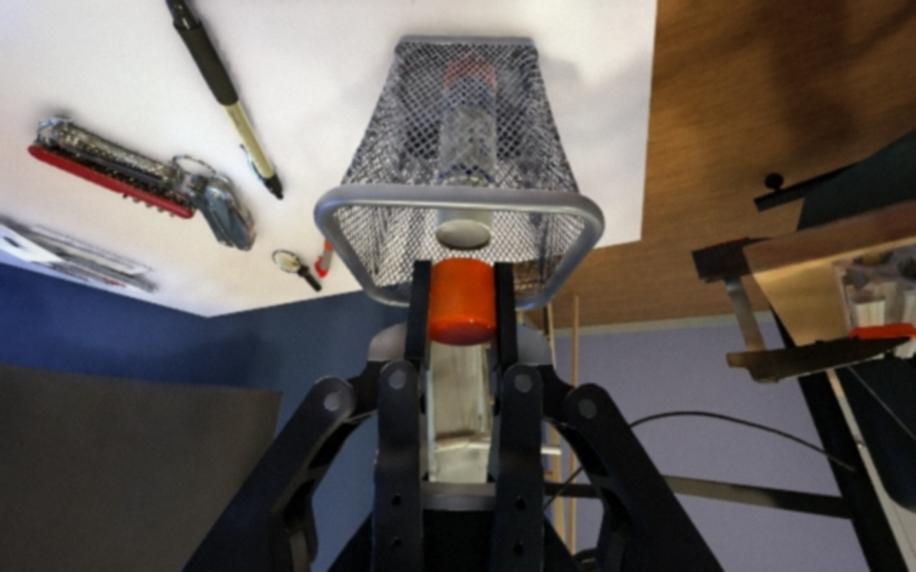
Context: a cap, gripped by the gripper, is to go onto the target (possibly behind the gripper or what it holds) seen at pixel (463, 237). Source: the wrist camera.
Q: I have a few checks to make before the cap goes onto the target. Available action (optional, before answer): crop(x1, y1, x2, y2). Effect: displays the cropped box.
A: crop(350, 190, 530, 370)
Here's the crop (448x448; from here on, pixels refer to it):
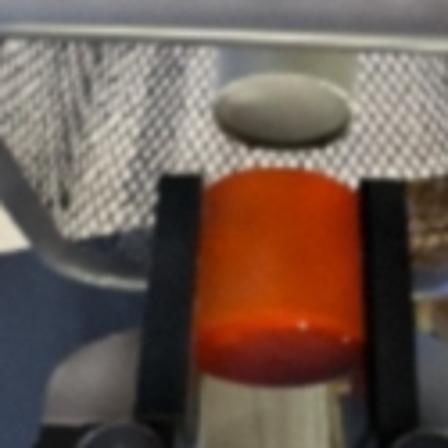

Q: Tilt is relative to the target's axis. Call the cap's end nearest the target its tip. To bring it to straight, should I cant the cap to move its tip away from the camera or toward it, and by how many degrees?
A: Tip toward the camera, 6.3°

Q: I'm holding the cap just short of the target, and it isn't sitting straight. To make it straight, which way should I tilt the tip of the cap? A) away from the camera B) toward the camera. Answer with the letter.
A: B

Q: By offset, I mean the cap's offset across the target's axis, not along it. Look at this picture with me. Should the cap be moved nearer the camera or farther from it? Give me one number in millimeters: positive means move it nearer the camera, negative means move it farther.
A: +4.2 mm

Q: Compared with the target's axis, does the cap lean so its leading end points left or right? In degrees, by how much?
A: 0.6 degrees left

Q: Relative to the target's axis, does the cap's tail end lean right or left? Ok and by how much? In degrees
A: 0.6 degrees right
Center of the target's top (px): (282, 117)
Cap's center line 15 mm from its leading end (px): (276, 300)
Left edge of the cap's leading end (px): (192, 211)
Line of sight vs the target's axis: 57.7 degrees
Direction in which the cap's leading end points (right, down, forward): [0.03, -0.87, 0.50]
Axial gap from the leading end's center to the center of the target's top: 15.4 mm
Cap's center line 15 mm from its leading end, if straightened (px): (275, 304)
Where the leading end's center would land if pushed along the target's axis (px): (282, 130)
